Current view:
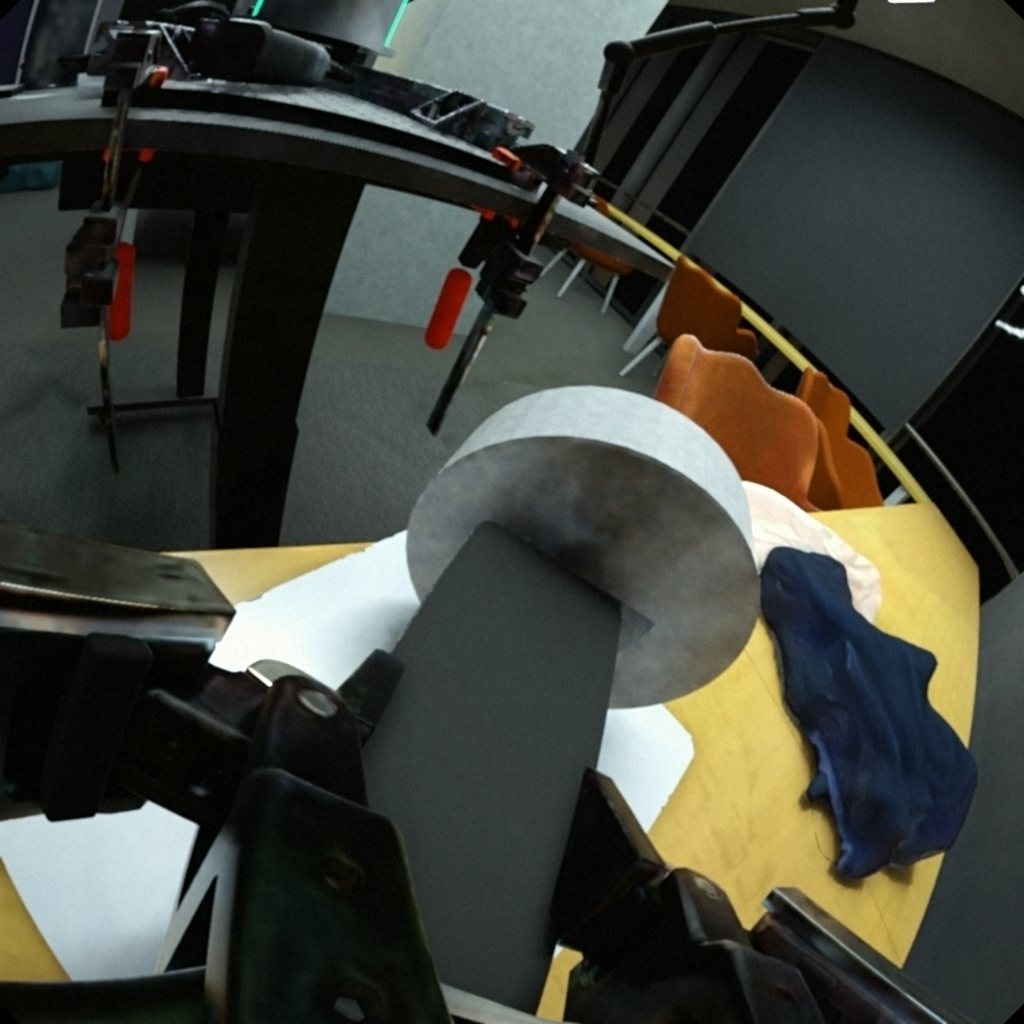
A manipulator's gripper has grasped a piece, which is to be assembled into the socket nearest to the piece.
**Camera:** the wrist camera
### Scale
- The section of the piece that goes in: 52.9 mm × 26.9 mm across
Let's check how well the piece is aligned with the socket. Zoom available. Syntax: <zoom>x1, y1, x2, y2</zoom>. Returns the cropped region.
<zoom>190, 340, 790, 940</zoom>
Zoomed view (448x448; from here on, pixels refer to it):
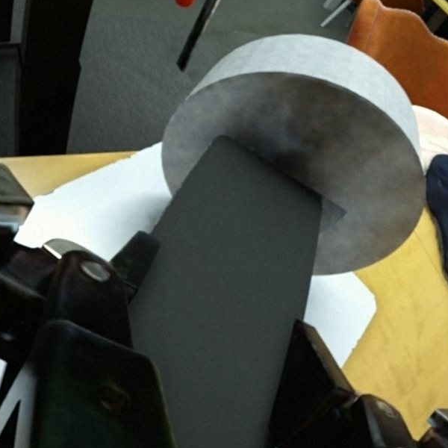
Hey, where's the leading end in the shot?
(257, 183)
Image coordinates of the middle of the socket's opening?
(285, 198)
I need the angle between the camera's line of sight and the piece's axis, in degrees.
39.2 degrees
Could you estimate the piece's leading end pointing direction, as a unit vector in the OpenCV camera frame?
[0.27, -0.47, 0.84]
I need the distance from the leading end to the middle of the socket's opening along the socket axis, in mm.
9.2 mm
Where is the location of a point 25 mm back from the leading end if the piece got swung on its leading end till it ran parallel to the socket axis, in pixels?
(238, 227)
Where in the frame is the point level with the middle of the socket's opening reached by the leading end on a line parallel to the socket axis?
(263, 169)
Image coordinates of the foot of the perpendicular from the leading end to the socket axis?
(280, 213)
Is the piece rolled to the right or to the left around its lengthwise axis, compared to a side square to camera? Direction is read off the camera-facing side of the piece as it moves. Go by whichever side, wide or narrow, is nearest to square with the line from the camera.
Right
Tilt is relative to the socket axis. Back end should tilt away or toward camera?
away
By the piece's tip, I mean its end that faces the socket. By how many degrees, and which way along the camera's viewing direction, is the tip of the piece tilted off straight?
6.6° away from the camera
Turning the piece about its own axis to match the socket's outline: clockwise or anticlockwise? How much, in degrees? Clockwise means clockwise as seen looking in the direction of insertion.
Anticlockwise, 0.8 degrees
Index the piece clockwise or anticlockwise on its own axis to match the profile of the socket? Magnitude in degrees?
Anticlockwise, 0.8 degrees
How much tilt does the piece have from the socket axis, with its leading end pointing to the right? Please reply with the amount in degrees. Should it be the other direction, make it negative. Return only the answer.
-1.2
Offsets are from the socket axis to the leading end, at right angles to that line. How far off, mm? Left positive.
13.8 mm
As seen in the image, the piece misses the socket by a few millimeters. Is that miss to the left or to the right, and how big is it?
To the left, 13.8 mm
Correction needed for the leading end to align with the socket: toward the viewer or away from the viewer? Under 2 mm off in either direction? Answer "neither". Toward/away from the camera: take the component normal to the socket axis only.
Away
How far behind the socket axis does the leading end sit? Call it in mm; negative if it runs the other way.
-12.8
